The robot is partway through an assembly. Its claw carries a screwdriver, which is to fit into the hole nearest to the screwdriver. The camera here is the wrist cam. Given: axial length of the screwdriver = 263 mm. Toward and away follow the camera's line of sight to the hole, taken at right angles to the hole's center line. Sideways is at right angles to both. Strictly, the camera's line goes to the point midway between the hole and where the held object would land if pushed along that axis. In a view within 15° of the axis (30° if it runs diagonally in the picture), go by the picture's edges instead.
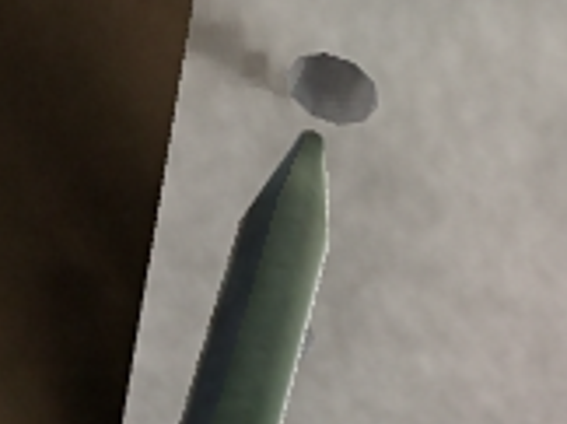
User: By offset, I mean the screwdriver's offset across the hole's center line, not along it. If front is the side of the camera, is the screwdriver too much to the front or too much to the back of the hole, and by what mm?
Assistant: Too much to the back, 2 mm.
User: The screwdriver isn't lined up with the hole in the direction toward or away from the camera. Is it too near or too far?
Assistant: Too far
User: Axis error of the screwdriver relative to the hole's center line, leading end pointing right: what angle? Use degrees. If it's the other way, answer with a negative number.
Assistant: -5.6
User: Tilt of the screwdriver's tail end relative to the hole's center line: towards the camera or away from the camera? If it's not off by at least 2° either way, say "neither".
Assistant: towards
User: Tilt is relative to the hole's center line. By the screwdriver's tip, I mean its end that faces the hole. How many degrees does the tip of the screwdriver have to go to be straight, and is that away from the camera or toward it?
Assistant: 5.5°, toward the camera
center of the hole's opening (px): x=332, y=89
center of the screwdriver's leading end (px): x=310, y=140
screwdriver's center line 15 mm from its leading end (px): x=266, y=296
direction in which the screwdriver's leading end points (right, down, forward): [0.12, -0.71, 0.69]
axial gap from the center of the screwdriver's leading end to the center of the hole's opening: 3 mm
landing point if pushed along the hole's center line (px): x=323, y=111
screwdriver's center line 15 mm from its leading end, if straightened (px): x=239, y=300
